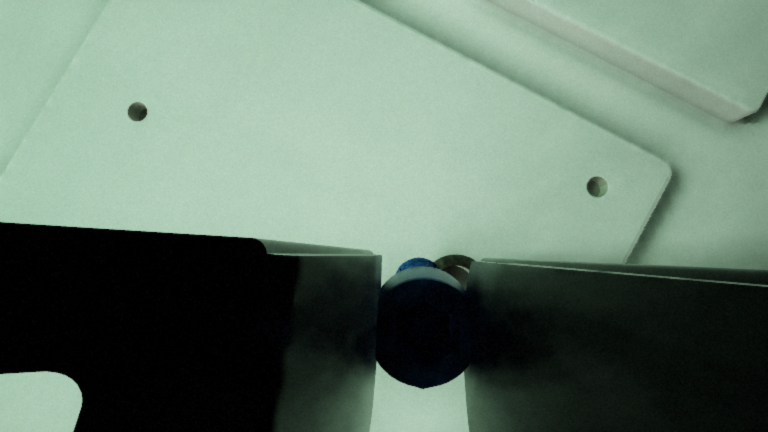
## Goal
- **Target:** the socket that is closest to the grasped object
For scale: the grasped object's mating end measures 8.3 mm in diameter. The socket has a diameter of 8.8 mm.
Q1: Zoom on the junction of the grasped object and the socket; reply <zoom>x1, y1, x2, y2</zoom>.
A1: <zoom>340, 150, 570, 380</zoom>
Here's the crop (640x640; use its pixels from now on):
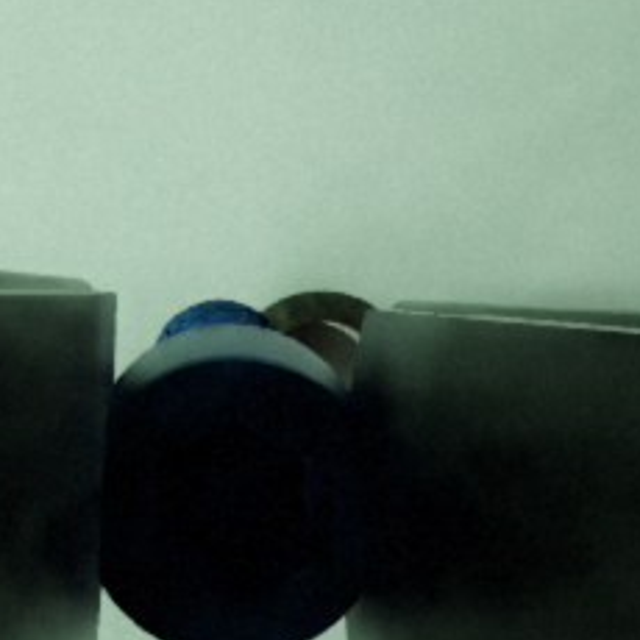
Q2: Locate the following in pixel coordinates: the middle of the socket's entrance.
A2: (322, 389)
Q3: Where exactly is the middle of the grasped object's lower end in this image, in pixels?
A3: (219, 366)
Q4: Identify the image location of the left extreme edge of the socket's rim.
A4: (253, 389)
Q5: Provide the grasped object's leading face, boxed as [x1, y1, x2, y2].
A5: [150, 297, 288, 434]
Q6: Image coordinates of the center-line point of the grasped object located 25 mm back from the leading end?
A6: (227, 485)
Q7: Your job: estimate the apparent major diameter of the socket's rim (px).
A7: 139 px
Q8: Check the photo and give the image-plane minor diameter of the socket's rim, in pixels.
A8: 135 px
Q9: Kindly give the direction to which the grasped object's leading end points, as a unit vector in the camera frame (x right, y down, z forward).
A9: [0.05, -0.08, 1.00]
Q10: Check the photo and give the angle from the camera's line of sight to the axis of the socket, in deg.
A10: 5°
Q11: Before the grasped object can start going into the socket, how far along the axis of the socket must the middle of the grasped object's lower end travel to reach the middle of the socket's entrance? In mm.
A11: Unclear from nearly end-on: probably 5 to 16 mm. A side view would settle it.
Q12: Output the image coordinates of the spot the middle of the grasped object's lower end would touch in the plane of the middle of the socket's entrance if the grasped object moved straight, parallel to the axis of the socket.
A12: (217, 362)
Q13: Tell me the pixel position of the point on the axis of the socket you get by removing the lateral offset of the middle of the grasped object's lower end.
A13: (334, 396)
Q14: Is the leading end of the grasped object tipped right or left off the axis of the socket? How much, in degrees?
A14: 0°
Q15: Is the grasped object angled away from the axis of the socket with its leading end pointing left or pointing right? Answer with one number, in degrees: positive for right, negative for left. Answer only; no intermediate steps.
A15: 0
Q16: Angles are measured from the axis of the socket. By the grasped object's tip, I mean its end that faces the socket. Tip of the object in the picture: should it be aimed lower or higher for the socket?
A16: lower
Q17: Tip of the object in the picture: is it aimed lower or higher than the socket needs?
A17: higher
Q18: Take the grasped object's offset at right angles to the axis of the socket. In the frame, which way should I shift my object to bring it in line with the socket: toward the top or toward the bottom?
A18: bottom
